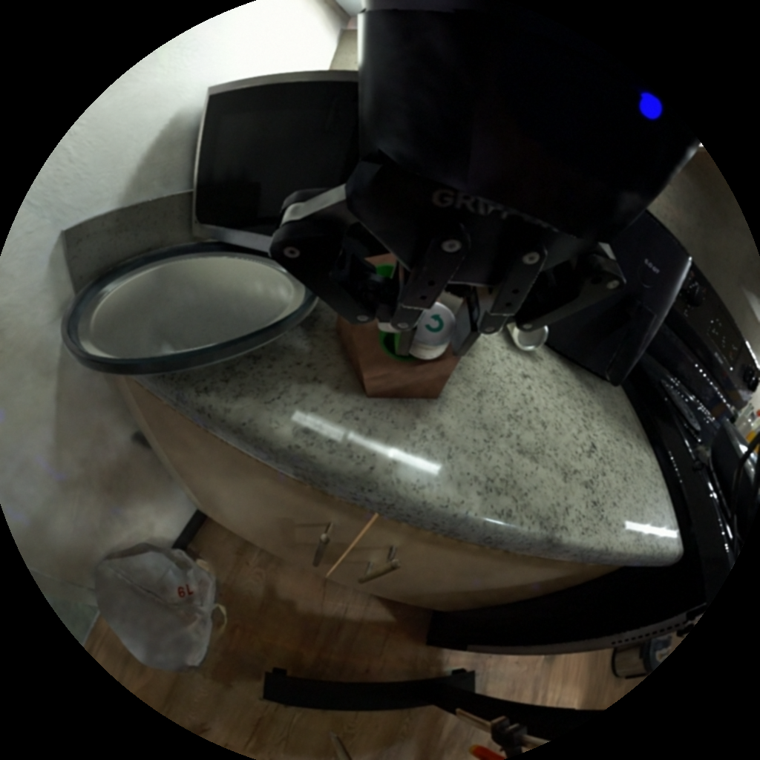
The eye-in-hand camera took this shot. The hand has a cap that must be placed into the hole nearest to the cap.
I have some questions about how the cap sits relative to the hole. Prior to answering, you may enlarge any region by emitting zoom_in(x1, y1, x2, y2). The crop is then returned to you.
zoom_in(360, 270, 520, 430)
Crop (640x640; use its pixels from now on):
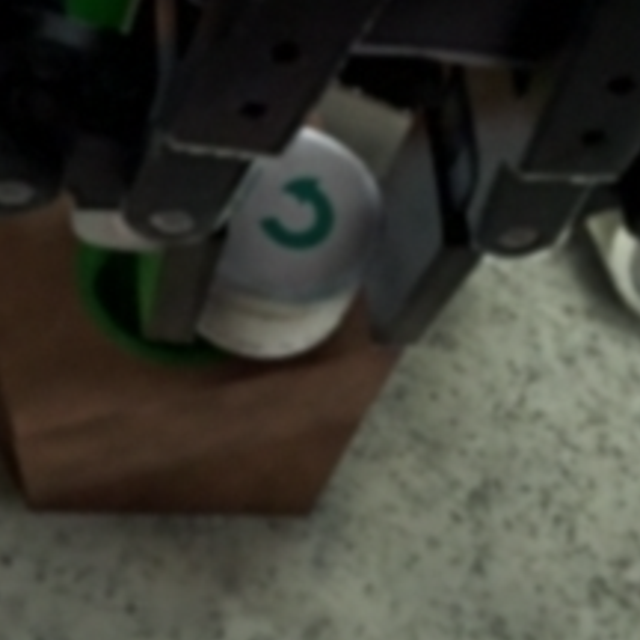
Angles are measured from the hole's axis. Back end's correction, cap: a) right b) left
b
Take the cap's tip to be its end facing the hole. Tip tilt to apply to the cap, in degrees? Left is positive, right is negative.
-4°
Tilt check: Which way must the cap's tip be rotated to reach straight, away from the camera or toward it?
The tip must be rotated 5° toward the camera.
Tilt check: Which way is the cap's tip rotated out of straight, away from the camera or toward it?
The tip is rotated 5° away from the camera.
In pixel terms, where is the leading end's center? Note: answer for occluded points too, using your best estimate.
(259, 268)
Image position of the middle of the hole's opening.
(185, 267)
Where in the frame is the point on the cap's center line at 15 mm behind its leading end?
(276, 231)
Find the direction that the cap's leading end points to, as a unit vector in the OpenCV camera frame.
[-0.02, 0.23, 0.97]
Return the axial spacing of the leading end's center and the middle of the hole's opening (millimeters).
7.3
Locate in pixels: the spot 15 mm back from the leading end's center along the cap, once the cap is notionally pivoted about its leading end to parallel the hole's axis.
(270, 222)
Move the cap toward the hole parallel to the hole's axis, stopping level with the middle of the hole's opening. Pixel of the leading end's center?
(254, 288)
